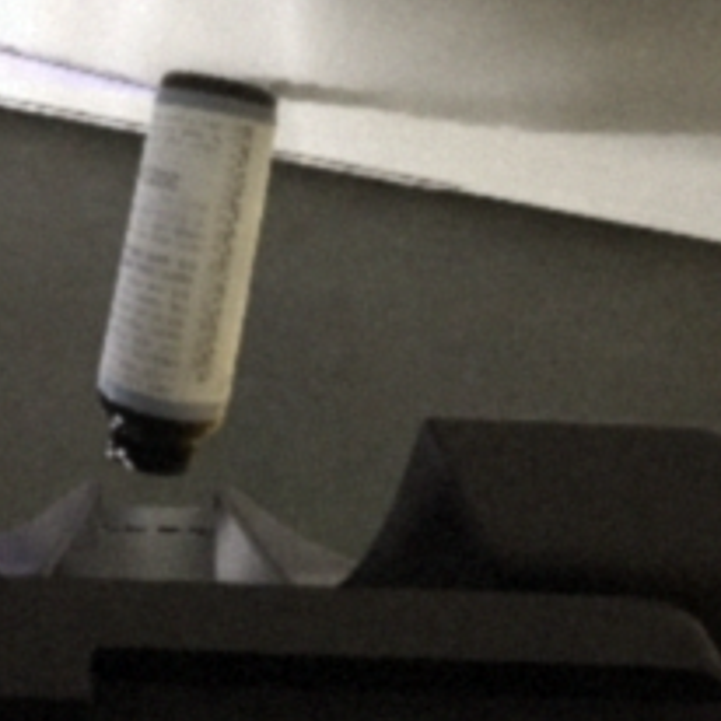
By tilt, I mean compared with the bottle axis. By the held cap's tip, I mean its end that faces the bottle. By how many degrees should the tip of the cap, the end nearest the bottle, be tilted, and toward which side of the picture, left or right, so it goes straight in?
10° to the right
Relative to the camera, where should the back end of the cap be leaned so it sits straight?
Away from the camera
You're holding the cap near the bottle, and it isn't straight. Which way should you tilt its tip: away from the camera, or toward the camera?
toward
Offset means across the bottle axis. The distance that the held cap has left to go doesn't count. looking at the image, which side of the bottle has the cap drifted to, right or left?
right
